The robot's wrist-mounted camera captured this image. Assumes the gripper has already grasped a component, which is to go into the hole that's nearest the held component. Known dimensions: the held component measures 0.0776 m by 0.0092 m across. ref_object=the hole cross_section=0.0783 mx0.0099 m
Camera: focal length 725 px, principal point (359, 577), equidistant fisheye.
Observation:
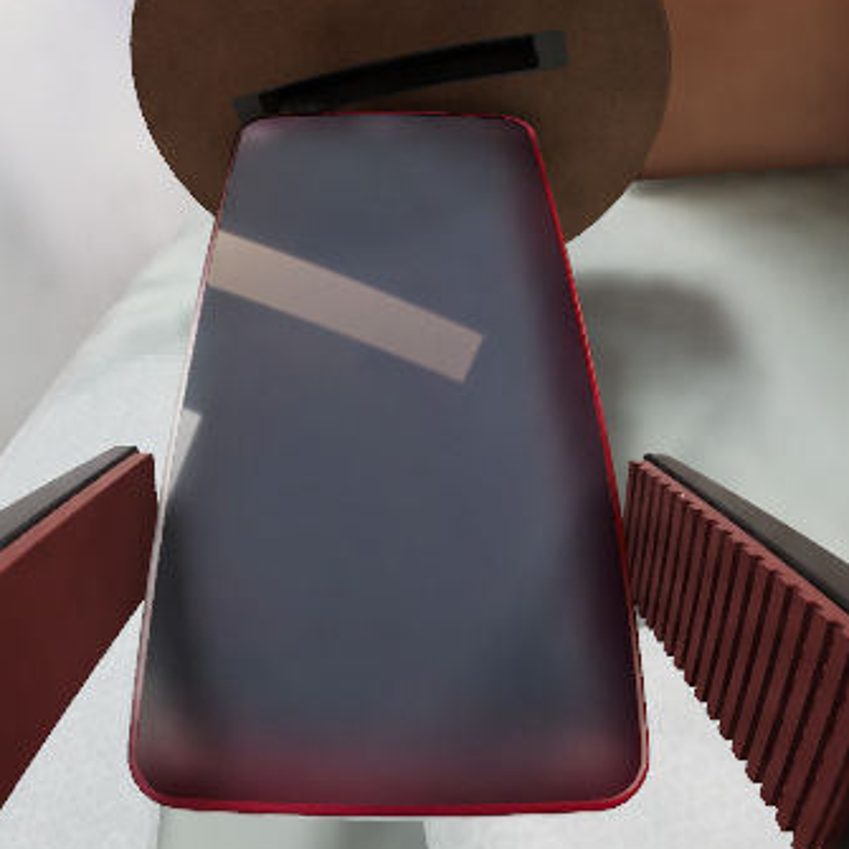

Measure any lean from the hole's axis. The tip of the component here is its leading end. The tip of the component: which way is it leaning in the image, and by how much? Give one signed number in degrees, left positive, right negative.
6°
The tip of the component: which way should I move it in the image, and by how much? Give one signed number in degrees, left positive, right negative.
-6°
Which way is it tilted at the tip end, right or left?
left
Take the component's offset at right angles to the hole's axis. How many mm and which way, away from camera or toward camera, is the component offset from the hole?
11 mm away from the camera.
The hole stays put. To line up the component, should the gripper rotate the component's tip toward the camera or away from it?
Rotate the tip 7° away from the camera.
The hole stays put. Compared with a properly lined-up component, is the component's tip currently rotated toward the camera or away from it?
The tip is rotated 7° toward the camera.
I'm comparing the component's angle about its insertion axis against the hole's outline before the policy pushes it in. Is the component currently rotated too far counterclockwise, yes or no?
No.
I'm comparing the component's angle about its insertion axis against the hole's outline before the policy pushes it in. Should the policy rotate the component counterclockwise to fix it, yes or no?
Yes.
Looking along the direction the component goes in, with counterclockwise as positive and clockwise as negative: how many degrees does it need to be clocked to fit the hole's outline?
16°
